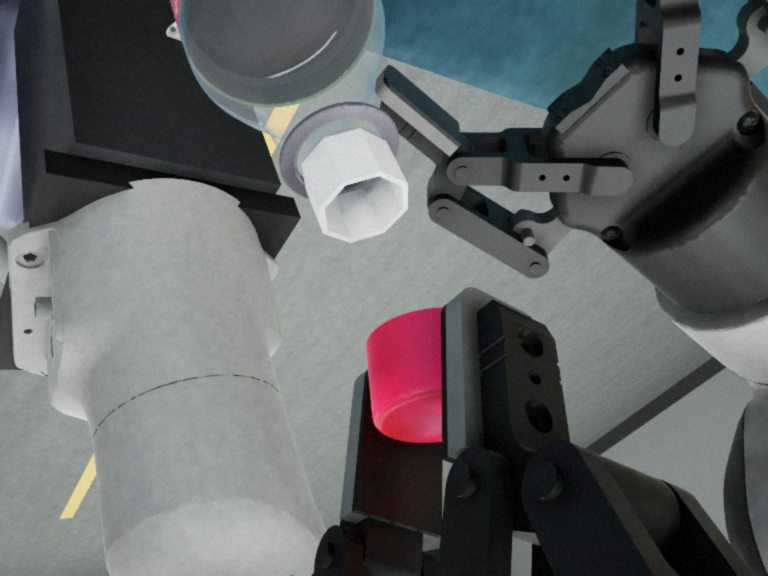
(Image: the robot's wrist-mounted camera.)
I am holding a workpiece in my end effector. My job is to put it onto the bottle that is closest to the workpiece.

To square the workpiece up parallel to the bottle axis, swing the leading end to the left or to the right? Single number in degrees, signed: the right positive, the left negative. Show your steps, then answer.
Leading end at (430, 341)
10 mm back along its center line: (436, 381)
If it were straight, that would be at (446, 378)
The difference has a component of 10.6 px to the left
At about 4.5 px/mm, that's 10.6 / 4.5 = 2.4 mm
Its tail end leans asin(2.4 / 10) = 14° that way, so its leading end points to the right
Final answer: -14
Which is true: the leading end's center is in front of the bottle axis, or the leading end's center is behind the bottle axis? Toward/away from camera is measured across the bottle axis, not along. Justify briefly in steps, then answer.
Leading end at (430, 341), bottle at (364, 209)
Gap along the axis ≈ 36.1 mm
Pushed straight on, it lands at (378, 228)
Its miss has a component of 23.7 px away from the viewer
Scale that way ≈ 2.48 px/mm
Offset = 23.7 / 2.48 = 9.6 mm
Final answer: behind
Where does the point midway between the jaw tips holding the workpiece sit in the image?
(441, 371)
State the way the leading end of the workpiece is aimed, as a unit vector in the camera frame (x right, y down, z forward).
[-0.10, -0.83, 0.55]
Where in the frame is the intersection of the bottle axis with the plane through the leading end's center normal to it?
(417, 325)
